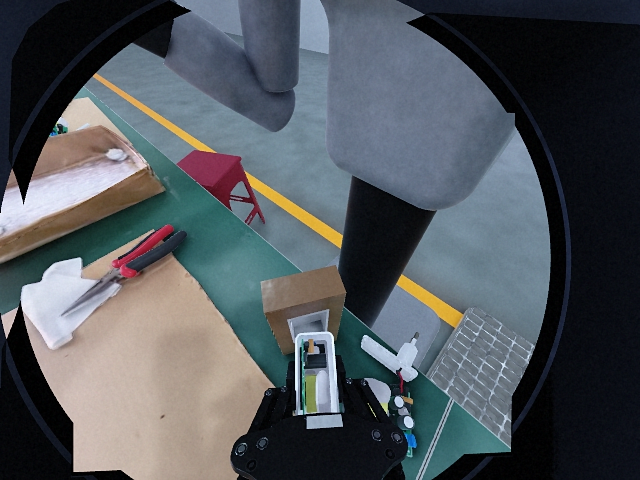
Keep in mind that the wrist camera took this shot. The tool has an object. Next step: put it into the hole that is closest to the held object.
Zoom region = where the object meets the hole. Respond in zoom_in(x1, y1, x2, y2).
zoom_in(220, 300, 380, 460)
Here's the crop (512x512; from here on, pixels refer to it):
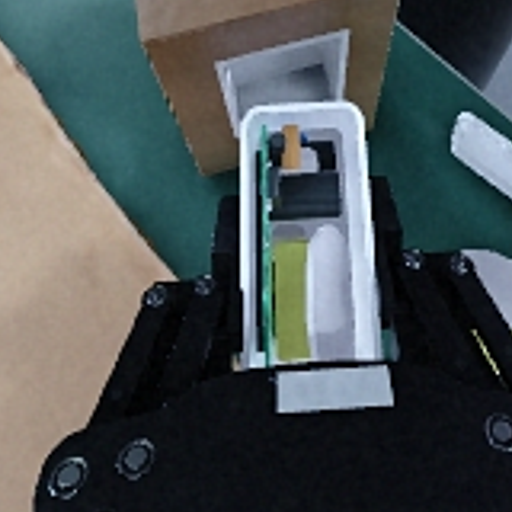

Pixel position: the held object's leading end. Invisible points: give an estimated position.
(300, 114)

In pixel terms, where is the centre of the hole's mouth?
(286, 89)

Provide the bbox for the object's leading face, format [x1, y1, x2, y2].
[246, 99, 356, 126]

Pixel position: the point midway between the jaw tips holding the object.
(304, 213)

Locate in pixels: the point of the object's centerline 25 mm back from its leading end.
(304, 217)

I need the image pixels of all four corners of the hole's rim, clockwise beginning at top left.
(224, 66), (341, 36), (335, 108), (241, 134)

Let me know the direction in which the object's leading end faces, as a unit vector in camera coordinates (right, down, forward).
[-0.06, -0.87, 0.48]

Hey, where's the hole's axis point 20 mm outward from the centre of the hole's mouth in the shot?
(303, 162)

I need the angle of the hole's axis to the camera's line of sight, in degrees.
71.2

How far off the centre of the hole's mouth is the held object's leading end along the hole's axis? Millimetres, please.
8 mm

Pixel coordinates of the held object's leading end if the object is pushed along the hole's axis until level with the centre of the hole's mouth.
(293, 87)

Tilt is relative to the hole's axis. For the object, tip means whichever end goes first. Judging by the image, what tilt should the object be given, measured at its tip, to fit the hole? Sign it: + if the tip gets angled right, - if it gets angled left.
-12.0°

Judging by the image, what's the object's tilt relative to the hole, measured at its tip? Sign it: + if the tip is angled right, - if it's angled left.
12.0°

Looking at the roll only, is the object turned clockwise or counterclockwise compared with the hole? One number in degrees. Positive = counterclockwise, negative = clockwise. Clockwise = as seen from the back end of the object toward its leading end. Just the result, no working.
0.4

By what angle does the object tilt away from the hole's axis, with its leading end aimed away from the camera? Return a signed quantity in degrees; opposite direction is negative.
-11.4

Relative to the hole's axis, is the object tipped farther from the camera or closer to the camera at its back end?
farther

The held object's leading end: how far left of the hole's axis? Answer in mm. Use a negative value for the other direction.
-2

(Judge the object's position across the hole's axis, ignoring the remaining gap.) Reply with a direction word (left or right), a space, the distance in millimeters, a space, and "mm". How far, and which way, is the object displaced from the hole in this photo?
right 2 mm

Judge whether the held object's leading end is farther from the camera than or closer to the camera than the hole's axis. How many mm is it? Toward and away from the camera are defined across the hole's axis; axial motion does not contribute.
Can't tell exactly from this view: somewhere between 5 mm closer and 6 mm farther. I'd look again from closer, or from another side.
